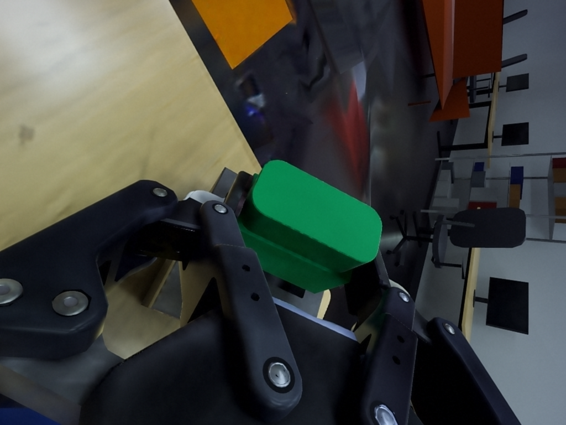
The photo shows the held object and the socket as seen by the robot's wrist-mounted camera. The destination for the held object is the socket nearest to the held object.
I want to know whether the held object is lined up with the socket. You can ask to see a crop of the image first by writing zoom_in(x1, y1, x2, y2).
zoom_in(140, 170, 380, 410)
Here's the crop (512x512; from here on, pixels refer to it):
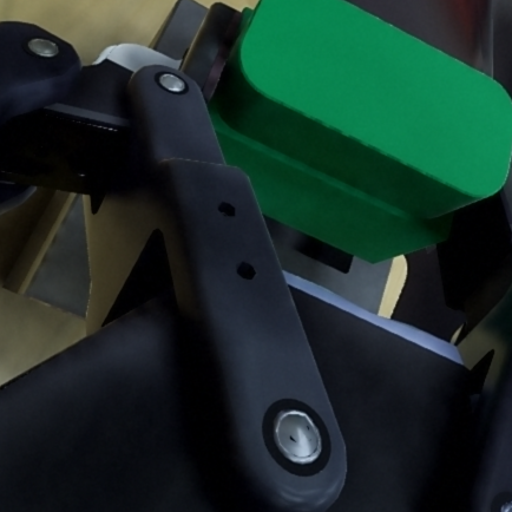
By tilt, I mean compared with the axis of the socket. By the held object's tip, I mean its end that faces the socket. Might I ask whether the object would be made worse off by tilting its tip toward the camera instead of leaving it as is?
No
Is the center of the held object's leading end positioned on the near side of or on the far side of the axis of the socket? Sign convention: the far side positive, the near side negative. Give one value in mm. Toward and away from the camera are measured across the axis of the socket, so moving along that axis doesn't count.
2.3
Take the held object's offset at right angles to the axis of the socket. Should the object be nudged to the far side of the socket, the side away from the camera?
No
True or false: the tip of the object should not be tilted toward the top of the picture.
False
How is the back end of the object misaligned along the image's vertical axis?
Tilted up
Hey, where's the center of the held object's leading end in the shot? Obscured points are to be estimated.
[291, 166]
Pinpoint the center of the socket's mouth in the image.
[271, 175]
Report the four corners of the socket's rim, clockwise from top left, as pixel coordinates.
[193, 73], [379, 171], [347, 275], [142, 179]
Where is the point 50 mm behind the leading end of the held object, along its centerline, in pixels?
[369, 101]
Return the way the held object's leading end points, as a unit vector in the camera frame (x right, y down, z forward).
[-0.34, 0.38, 0.86]
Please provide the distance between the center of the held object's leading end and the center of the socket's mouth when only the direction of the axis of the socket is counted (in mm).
9.4 mm
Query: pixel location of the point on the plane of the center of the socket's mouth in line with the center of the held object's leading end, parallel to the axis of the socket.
[278, 172]
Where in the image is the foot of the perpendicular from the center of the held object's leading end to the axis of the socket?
[284, 169]
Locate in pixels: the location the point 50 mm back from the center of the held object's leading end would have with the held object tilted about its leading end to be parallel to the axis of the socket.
[388, 125]
